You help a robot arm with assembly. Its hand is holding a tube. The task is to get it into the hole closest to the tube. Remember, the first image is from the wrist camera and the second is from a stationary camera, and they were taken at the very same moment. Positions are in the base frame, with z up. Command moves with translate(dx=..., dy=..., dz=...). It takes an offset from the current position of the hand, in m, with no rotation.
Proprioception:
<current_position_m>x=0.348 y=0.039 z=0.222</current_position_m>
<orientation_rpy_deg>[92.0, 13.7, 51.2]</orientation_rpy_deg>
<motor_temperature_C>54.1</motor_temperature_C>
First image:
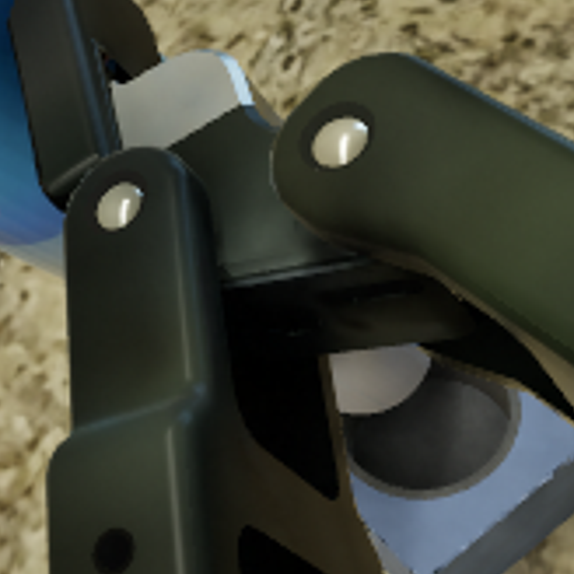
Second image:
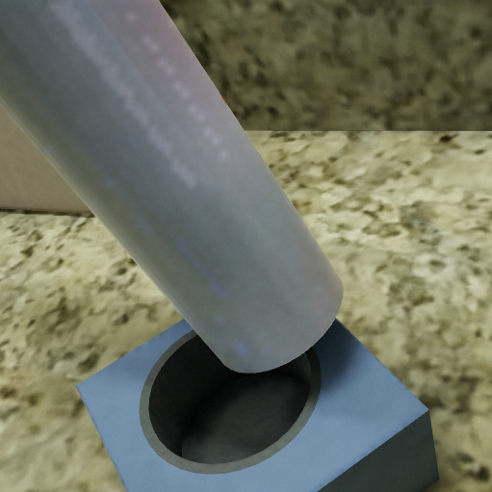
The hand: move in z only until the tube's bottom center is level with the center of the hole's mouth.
translate(dx=0.000, dy=0.000, dz=-0.010)
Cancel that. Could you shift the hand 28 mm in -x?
translate(dx=-0.028, dy=0.000, dz=0.000)
